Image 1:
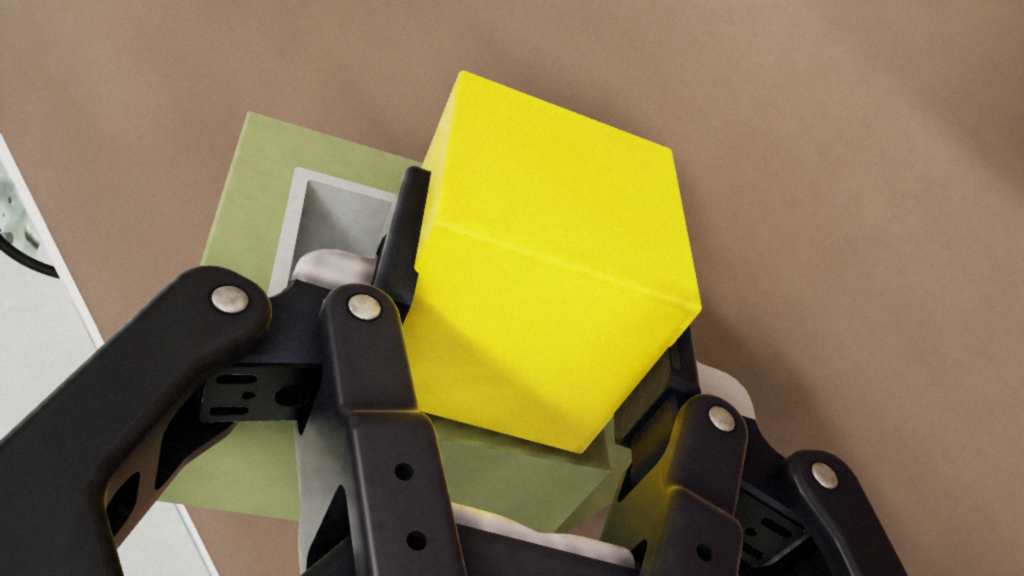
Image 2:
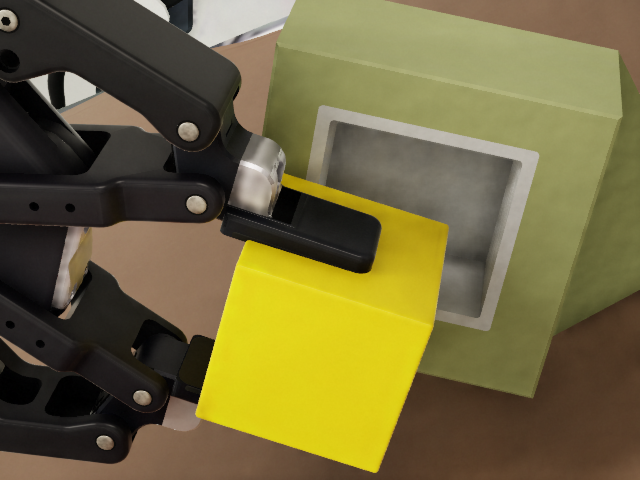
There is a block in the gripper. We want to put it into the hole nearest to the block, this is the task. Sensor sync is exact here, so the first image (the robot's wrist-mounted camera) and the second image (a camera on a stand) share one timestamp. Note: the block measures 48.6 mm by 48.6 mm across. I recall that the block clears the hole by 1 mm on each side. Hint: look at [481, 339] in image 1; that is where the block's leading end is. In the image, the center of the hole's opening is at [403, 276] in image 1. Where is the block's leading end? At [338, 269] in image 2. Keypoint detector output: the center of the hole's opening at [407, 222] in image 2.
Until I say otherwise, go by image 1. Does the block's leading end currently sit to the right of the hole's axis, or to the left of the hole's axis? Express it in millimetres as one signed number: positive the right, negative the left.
+22.6
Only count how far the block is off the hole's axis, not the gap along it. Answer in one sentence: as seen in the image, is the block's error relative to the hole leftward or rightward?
Its error is rightward.
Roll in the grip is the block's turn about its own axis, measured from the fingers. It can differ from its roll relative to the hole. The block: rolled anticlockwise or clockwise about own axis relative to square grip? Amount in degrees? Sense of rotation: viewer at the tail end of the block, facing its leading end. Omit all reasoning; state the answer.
1° anticlockwise
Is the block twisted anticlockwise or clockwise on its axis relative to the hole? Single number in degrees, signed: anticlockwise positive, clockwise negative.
-6
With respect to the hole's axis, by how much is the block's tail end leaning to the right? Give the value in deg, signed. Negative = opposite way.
-1
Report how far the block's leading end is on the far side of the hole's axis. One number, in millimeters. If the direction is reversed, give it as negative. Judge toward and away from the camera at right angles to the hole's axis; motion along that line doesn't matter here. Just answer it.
-8.4
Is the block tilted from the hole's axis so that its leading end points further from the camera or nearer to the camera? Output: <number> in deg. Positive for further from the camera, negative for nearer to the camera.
+1
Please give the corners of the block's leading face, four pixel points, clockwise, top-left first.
[393, 236], [576, 295], [582, 456], [358, 396]
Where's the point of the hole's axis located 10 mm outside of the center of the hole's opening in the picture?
[416, 247]
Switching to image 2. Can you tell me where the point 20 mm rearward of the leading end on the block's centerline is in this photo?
[327, 309]
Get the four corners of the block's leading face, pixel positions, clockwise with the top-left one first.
[275, 168], [450, 223], [398, 363], [234, 312]
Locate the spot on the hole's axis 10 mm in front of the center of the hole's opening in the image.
[403, 241]
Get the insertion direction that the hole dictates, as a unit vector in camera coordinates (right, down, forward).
[0.16, -0.52, 0.84]
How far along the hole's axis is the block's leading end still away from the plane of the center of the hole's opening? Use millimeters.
1.8 mm
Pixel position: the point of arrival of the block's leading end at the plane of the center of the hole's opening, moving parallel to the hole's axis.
[339, 266]
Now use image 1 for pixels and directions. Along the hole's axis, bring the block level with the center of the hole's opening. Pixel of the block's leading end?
[478, 344]
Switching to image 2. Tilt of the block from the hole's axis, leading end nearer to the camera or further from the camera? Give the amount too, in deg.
1° further
